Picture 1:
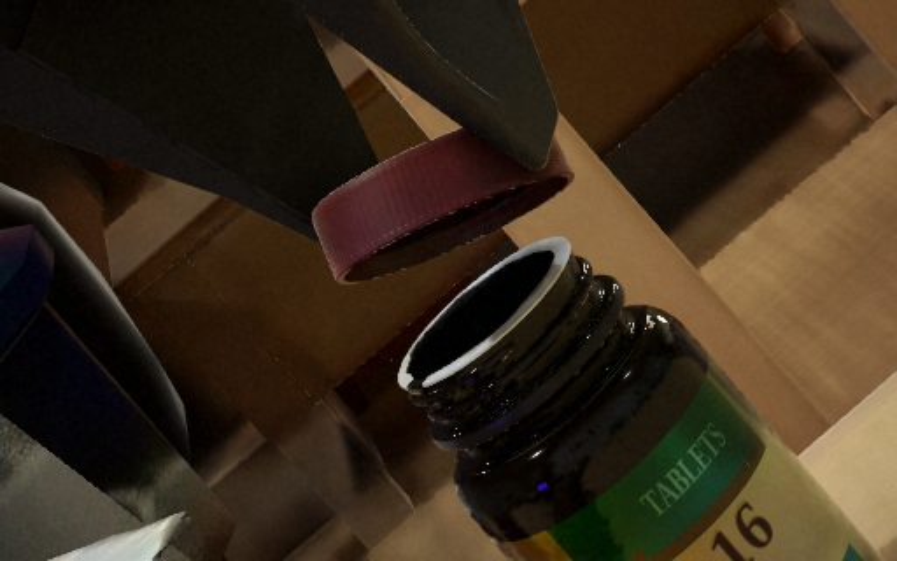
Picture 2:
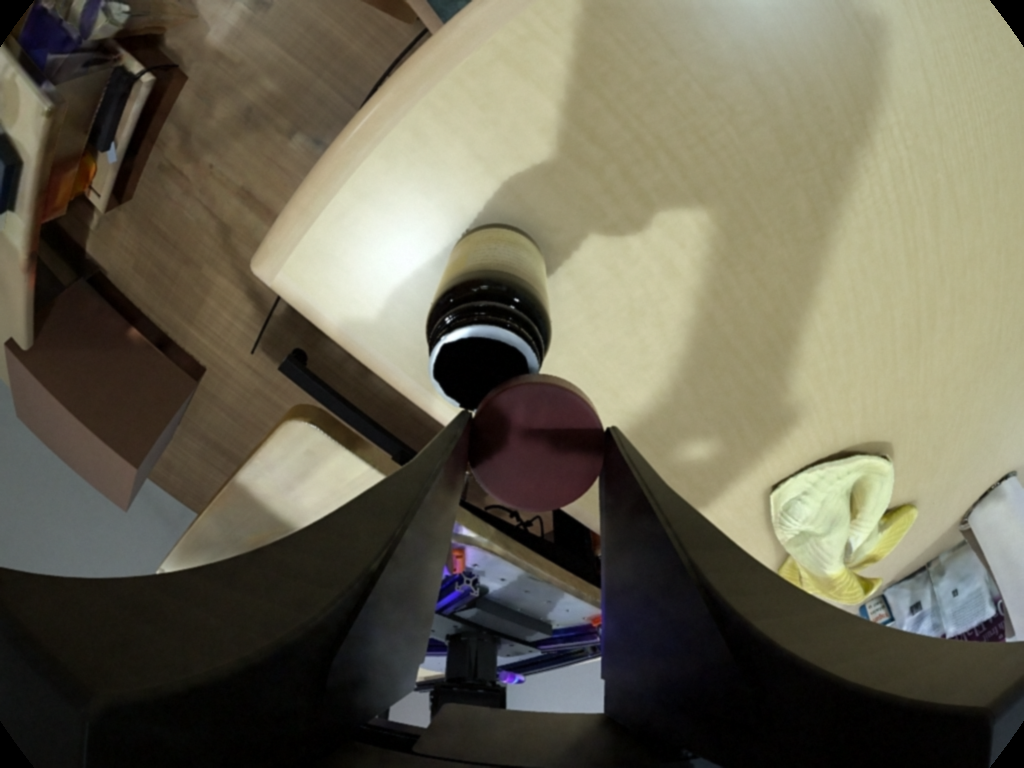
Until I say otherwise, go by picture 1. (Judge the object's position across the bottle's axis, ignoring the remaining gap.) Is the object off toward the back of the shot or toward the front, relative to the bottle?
Toward the front
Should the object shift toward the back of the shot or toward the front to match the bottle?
Toward the back
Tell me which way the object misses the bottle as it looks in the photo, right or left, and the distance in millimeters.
Right, 5.3 millimeters
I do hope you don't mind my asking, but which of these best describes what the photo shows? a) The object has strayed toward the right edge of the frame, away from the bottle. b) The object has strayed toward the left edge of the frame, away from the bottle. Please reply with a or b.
a
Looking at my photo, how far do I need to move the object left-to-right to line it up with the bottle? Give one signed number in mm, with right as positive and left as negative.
-5.3 mm
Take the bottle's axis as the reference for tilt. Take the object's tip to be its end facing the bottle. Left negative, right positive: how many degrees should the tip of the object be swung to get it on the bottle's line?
17°
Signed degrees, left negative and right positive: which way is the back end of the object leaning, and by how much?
+17°
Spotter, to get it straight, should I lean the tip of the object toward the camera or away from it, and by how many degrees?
Away from the camera, 22°
